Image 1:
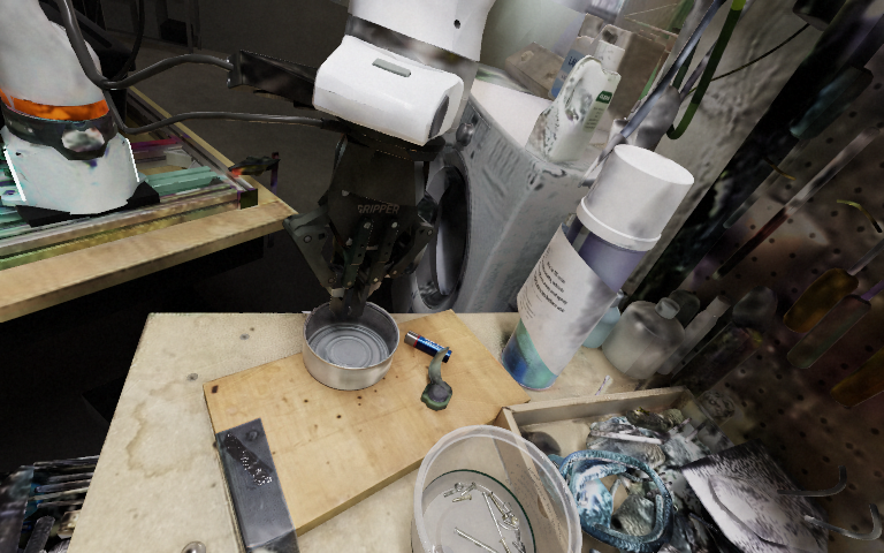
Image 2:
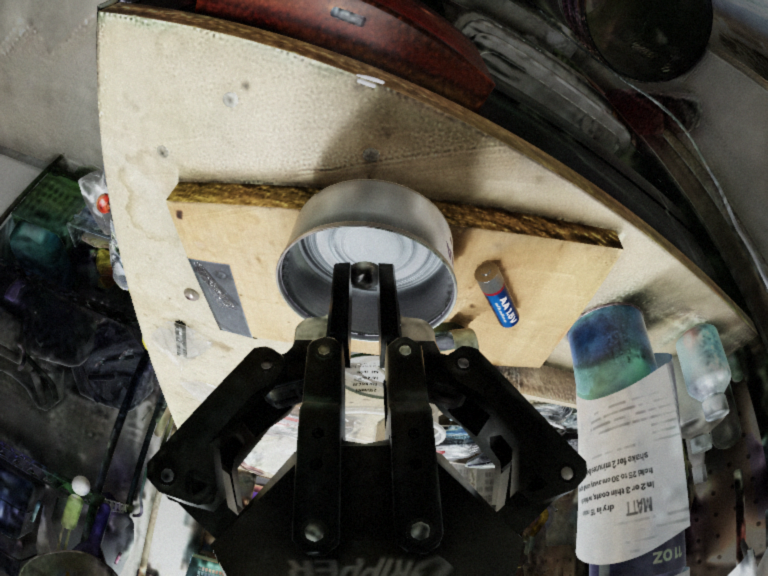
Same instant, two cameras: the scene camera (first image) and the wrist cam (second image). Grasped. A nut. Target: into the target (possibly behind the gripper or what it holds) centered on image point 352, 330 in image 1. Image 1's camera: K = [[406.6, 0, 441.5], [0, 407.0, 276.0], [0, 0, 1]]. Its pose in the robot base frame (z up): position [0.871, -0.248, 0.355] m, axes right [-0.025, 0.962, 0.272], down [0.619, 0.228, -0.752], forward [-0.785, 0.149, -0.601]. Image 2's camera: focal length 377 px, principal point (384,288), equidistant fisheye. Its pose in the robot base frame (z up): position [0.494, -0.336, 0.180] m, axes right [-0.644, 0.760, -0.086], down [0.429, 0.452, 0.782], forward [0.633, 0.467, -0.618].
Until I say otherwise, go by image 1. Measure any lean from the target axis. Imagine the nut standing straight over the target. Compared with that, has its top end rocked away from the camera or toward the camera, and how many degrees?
Away from the camera, 5 degrees.
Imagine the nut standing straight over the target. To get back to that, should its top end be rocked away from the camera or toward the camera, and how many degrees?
Toward the camera, 5 degrees.
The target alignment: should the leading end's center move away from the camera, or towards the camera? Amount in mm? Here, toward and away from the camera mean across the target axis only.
towards, 18 mm
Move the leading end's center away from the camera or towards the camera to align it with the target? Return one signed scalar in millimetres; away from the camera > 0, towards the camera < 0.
-18
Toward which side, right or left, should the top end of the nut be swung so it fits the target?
left
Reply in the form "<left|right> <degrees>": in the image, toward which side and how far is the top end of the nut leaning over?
right 4
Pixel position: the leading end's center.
(343,311)
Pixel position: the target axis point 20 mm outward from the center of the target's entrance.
(356,315)
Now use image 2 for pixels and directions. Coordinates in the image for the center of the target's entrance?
(364,293)
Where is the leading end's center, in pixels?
(364,273)
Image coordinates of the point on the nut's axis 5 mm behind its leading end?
(364,282)
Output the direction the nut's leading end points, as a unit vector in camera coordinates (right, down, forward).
[-0.03, -0.77, 0.64]
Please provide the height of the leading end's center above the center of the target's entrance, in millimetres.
5 mm
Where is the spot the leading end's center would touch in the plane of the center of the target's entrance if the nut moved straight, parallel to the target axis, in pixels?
(366,263)
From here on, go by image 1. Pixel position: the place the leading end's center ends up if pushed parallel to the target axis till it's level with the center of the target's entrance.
(343,314)
